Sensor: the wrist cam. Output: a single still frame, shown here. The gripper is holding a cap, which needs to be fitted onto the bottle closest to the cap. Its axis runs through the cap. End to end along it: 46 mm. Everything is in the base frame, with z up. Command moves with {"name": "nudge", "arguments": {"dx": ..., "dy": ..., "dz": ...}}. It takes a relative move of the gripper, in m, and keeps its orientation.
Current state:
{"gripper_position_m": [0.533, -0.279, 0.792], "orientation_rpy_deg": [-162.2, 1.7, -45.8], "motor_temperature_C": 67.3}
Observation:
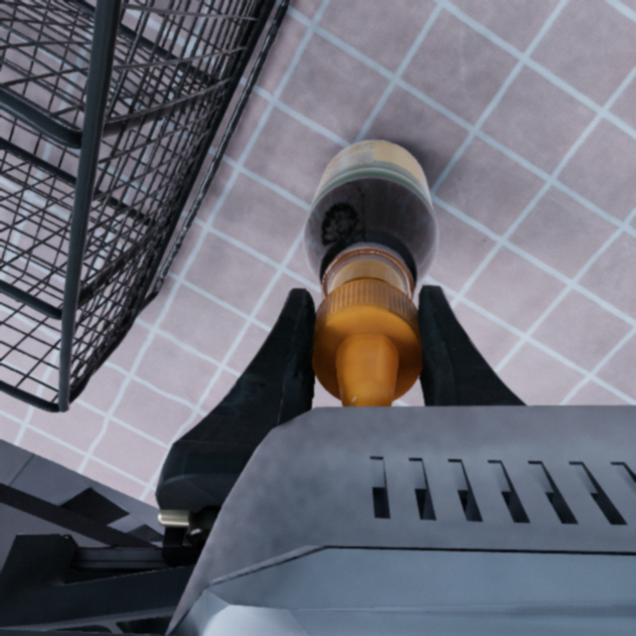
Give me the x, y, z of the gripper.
[0.533, -0.279, 0.792]
